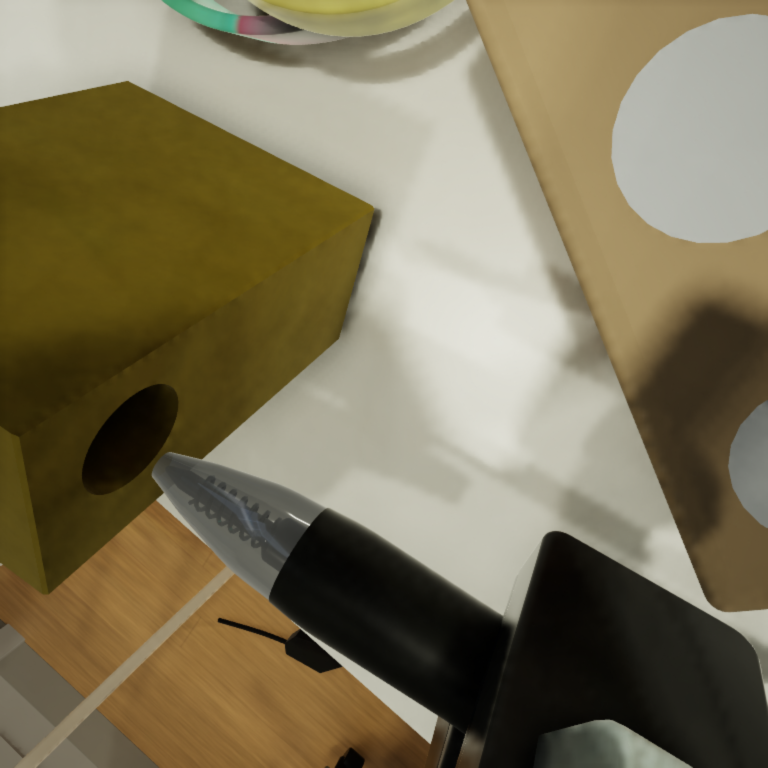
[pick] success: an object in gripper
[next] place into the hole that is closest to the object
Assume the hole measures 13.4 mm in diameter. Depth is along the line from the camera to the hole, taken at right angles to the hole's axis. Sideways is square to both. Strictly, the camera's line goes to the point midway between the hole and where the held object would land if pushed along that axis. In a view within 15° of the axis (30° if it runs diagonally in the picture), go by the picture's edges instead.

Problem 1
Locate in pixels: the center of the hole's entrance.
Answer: (133, 439)
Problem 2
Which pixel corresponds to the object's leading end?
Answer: (162, 465)
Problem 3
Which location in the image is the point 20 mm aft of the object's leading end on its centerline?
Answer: (318, 565)
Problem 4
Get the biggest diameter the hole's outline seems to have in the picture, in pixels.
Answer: 134
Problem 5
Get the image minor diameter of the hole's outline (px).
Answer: 61
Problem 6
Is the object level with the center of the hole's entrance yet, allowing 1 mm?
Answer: No
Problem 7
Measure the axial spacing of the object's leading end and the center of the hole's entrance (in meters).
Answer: 0.0034
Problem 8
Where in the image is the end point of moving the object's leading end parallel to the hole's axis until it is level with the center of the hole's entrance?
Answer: (137, 448)
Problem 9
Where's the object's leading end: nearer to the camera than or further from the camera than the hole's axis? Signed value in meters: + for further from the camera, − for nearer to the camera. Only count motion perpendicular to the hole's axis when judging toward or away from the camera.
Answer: 0.0021
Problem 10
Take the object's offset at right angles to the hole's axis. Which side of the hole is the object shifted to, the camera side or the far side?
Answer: The far side, 2.1 mm.
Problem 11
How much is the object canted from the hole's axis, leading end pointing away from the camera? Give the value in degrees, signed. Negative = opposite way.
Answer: -1
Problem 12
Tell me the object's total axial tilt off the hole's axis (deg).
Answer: 1
